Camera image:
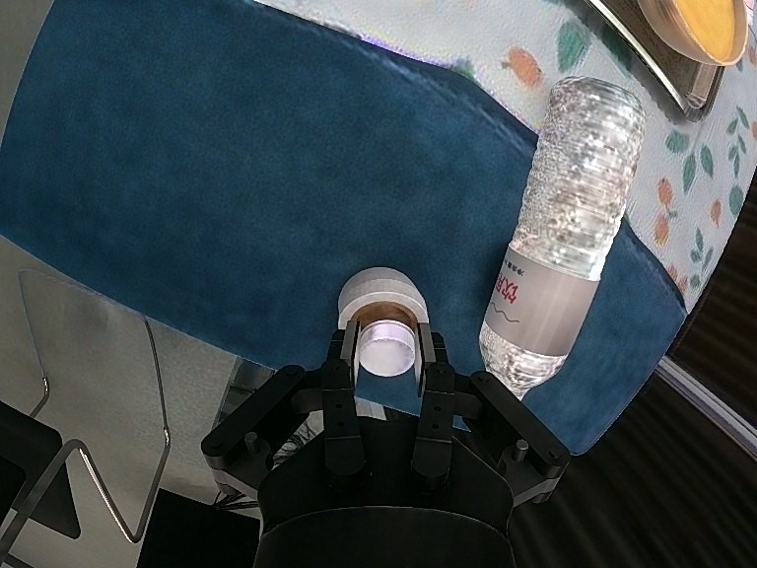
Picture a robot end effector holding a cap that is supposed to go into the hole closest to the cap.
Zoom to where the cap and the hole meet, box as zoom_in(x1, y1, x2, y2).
zoom_in(330, 270, 450, 390)
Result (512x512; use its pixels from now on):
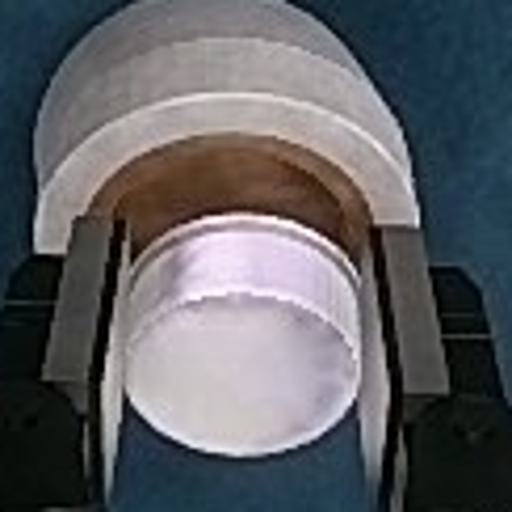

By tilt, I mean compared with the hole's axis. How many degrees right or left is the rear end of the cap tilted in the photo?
3° left.

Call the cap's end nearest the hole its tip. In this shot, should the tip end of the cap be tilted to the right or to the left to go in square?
It should be tilted to the left.

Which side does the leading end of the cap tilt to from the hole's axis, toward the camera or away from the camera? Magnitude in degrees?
away, 3 deg

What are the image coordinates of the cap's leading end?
[243, 304]

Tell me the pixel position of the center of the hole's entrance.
[227, 246]

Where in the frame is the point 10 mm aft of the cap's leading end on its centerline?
[241, 359]

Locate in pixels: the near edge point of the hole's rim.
[222, 152]

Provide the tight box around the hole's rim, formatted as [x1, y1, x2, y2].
[103, 152, 350, 332]

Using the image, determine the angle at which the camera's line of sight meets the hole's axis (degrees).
44 deg

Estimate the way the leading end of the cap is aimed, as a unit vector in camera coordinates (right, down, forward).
[0.04, -0.57, 0.82]

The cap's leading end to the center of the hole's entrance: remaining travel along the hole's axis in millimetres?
9.1 mm

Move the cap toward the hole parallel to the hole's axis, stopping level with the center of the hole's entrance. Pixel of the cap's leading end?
[240, 256]

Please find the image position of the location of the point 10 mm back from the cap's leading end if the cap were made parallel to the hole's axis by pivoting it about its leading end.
[246, 361]

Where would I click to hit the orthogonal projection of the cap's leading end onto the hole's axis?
[229, 295]
